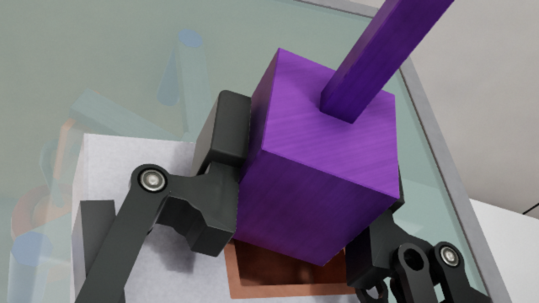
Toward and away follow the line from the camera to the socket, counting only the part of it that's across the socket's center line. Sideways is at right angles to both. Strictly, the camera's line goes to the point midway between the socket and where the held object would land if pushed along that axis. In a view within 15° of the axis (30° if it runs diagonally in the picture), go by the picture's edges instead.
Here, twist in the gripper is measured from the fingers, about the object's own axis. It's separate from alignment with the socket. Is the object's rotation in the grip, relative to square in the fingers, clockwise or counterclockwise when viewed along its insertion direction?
Clockwise

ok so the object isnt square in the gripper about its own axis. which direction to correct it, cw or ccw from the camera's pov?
ccw

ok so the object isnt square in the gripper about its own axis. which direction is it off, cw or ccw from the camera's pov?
cw

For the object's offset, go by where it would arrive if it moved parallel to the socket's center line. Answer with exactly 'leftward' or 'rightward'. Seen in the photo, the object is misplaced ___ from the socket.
leftward

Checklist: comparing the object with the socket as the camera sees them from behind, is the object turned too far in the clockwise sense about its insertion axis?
Yes

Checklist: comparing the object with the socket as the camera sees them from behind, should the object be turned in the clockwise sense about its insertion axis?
No

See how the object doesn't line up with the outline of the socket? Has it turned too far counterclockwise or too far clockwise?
clockwise

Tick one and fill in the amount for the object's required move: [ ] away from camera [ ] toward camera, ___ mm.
Toward camera, 2 mm

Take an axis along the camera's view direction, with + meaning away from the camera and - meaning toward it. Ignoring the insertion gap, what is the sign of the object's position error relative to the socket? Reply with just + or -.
+

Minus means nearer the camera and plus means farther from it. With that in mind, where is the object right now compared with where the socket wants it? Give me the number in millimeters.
+2 mm
